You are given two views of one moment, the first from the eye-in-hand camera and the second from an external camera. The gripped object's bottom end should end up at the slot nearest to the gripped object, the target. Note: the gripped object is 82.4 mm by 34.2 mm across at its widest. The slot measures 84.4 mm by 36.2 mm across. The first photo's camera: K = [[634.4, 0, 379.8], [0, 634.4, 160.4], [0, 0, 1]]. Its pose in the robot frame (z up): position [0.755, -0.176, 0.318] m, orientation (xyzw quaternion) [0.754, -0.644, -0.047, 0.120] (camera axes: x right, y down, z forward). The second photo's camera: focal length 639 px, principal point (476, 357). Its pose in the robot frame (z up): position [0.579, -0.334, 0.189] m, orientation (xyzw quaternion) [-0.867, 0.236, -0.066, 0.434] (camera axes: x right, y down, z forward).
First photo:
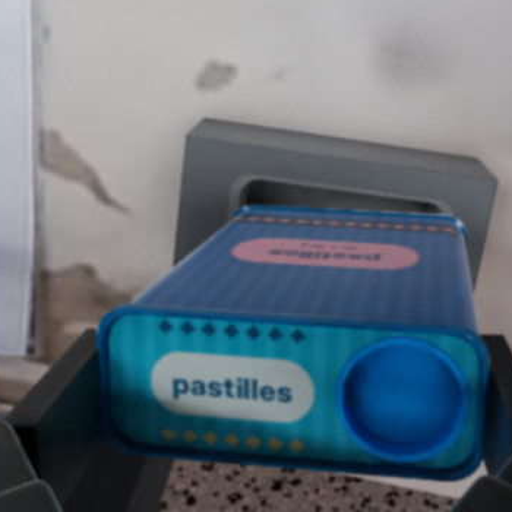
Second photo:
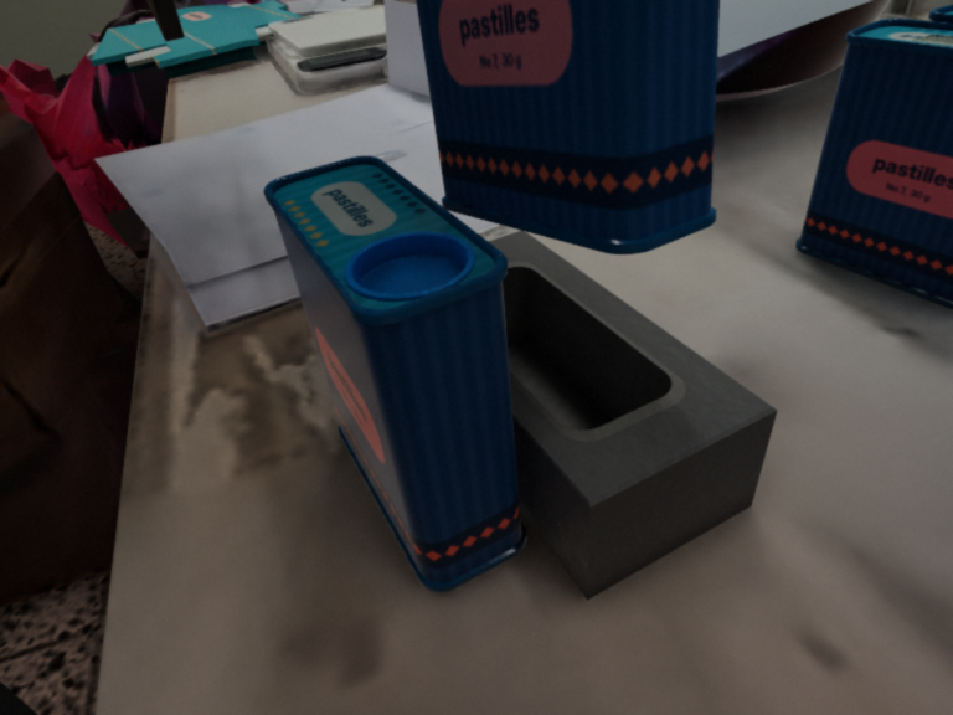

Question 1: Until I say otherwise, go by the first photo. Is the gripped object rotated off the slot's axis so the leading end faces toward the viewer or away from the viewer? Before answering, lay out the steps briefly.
Leading end at (347, 256)
50 mm back along its center line: (322, 313)
If it were straight, that would be at (353, 326)
The difference has a component of 14.7 px toward the viewer
At about 3.3 px/mm, that's 14.7 / 3.3 = 4.5 mm
Its back end leans asin(4.5 / 50) = 5° that way, so its leading end points away from the viewer
Answer: away

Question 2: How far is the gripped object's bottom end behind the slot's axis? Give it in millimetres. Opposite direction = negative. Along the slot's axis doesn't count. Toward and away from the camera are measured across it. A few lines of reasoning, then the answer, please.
The first photo: leading end at (347, 256), slot at (339, 232)
The second photo: leading end at (561, 212), slot at (544, 334)
Let g be the gap along the axis, d the offset away from the first photo's camera, and s the offset to the right in the first photo
s ≈ 2.2 mm
In the first photo it looks 8.3 mm out along the axis: 0.35 g + 0.94 d - 0.01 s = 8.3
In the second photo it looks 33.6 mm out along the axis: 0.81 g - 0.41 d - 0.42 s = 33.6
Solving: g = 39.6 mm, d = -5.9 mm
Answer: -5.9

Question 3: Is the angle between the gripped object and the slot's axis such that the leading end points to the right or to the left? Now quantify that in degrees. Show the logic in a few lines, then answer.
Leading end at (347, 256)
50 mm back along its center line: (322, 313)
If it were straight, that would be at (353, 326)
The difference has a component of 29.5 px to the left
At about 3.65 px/mm, that's 29.5 / 3.65 = 8.1 mm
Its back end leans asin(8.1 / 50) = 9° that way, so its leading end points to the right
Answer: right, 9°

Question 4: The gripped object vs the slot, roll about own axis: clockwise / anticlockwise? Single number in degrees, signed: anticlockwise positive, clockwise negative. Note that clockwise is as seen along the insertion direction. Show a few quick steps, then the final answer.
Across its leading end, its midline runs from (232, 249) to (465, 263)
Matched to the slot, that would run from (233, 234) to (463, 278)
So it's rolled about 8° anticlockwise
Answer: 8
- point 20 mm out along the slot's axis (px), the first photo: (341, 251)
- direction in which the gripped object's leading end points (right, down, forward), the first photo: [0.08, -0.16, 0.98]
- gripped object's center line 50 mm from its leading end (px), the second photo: (548, 8)
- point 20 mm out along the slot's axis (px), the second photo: (543, 279)
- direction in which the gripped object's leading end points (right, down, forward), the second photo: [0.13, 0.88, 0.46]
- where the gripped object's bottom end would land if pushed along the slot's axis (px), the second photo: (562, 329)
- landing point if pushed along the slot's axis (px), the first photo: (344, 218)

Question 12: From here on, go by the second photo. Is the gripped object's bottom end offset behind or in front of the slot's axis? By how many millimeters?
behind, 2.7 mm

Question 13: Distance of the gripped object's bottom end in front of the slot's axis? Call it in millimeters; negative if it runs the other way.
-2.7
